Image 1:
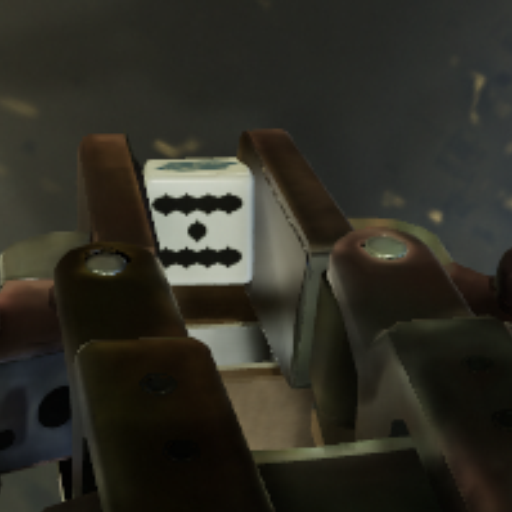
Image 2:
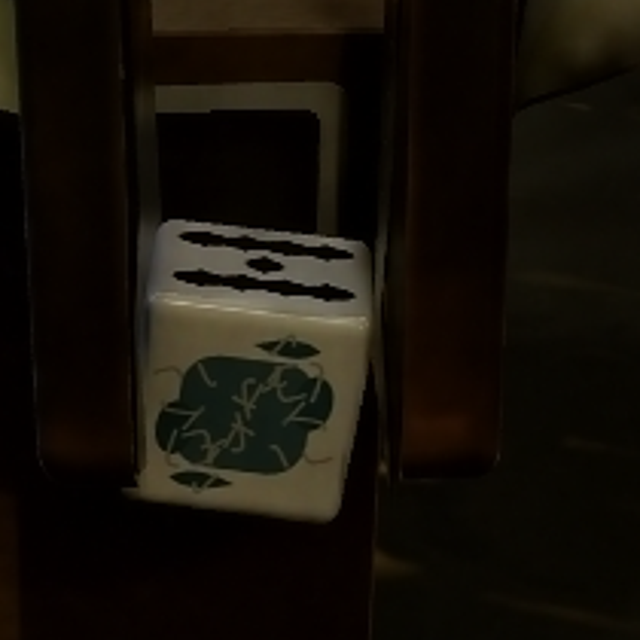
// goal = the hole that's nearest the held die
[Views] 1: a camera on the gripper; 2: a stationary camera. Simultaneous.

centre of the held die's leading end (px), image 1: (196, 272)
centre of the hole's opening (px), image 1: (226, 345)
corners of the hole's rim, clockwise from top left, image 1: (157, 330), (273, 324), (302, 360), (173, 367)
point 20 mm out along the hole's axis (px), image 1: (228, 208)
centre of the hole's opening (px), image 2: (201, 224)
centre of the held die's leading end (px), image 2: (248, 325)
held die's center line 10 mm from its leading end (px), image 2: (246, 381)
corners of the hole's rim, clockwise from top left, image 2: (85, 110), (321, 109), (314, 333), (89, 331)
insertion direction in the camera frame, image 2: [0.14, -0.49, 0.86]
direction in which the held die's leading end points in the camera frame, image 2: [0.14, -0.48, 0.86]
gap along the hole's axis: 9.9 mm
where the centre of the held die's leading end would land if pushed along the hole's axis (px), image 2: (251, 275)
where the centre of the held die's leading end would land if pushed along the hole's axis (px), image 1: (195, 338)
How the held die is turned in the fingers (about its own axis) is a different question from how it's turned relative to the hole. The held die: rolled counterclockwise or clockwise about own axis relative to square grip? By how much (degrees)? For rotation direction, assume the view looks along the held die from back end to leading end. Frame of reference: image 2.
10° clockwise
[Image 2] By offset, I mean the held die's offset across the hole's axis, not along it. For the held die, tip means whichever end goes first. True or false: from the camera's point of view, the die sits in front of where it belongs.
False
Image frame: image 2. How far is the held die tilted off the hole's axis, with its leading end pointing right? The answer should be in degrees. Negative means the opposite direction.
0
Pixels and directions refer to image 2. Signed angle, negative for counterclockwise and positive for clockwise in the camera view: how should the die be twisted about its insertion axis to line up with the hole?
-8°
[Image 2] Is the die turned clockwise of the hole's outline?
Yes.
